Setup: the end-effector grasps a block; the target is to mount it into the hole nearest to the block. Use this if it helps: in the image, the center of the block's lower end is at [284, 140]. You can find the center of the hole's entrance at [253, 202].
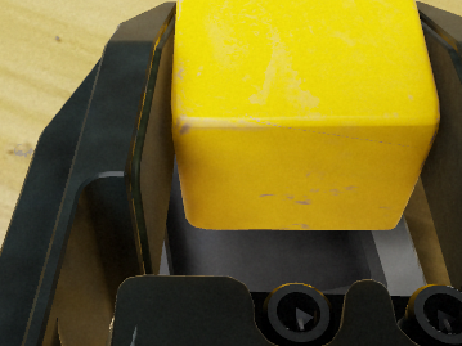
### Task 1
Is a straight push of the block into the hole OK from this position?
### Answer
Not yet. Swing the block's back end 11° toward the bottom of the picture, pivoting on its lower end. Twist it 11° anticlockwise, as seen from its back end. Move the block 0.0067 m to the left and 0.0073 m toward the bottom of the picture. Then guide it straight in.

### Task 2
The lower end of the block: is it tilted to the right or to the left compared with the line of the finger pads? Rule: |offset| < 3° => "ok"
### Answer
ok

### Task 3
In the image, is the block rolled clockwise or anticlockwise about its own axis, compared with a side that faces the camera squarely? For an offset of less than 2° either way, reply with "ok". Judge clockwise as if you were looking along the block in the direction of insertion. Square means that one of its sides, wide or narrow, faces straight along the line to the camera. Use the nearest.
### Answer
Anticlockwise

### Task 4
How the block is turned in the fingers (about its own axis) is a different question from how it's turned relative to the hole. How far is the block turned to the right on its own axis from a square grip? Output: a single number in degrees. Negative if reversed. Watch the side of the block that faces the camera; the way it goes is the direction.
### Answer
+1
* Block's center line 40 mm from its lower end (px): [297, 17]
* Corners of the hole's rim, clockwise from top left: [147, 133], [319, 99], [373, 280], [177, 322]
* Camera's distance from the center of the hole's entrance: 16.3 cm
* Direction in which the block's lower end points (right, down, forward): [0.05, 0.63, 0.78]
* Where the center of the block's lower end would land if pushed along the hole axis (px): [279, 172]
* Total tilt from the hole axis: 11°
